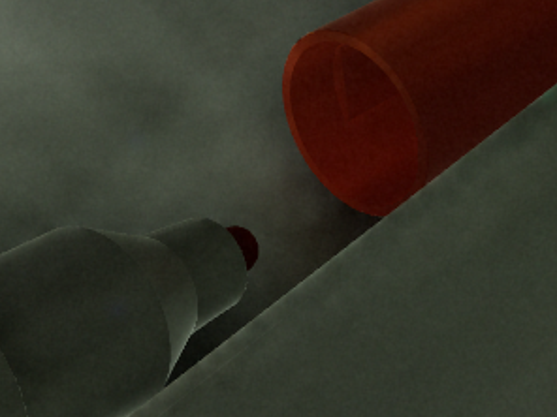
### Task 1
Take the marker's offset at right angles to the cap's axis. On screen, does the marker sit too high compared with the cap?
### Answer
No
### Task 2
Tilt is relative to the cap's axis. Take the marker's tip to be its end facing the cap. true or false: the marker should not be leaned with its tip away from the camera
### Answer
true
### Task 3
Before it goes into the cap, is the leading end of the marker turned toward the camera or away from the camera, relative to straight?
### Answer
away
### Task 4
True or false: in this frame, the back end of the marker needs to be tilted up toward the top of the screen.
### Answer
False
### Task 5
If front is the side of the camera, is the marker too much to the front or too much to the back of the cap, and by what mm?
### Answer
Too much to the front, 3 mm.
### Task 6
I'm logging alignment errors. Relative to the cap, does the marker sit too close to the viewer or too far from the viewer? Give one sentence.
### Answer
It sits too close to the viewer.
